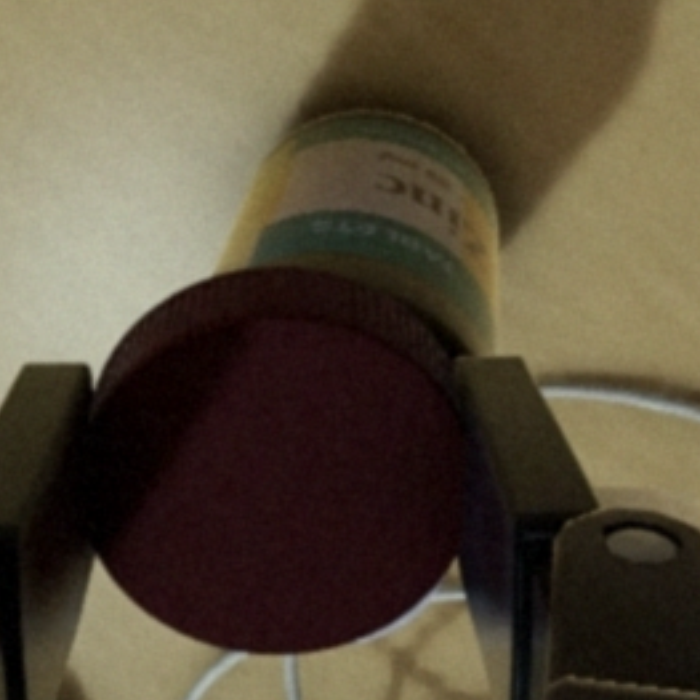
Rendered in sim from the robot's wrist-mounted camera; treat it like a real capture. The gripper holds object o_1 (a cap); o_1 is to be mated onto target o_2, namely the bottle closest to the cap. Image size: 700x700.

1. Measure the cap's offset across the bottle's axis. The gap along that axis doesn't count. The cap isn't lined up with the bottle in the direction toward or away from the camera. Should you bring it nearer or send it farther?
Farther
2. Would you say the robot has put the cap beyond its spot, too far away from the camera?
No
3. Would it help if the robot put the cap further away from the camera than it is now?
Yes
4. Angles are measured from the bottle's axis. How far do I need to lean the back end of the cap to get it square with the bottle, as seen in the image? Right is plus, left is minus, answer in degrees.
-8°
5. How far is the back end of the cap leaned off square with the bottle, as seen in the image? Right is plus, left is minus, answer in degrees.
8°
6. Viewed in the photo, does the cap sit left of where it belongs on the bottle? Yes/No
Yes
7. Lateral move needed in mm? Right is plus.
5.8 mm
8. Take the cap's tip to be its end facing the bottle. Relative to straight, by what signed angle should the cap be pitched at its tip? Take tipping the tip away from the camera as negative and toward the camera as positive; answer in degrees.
+6°
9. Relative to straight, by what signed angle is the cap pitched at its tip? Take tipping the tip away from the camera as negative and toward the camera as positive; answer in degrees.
-6°
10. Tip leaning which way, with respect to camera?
Away from the camera.
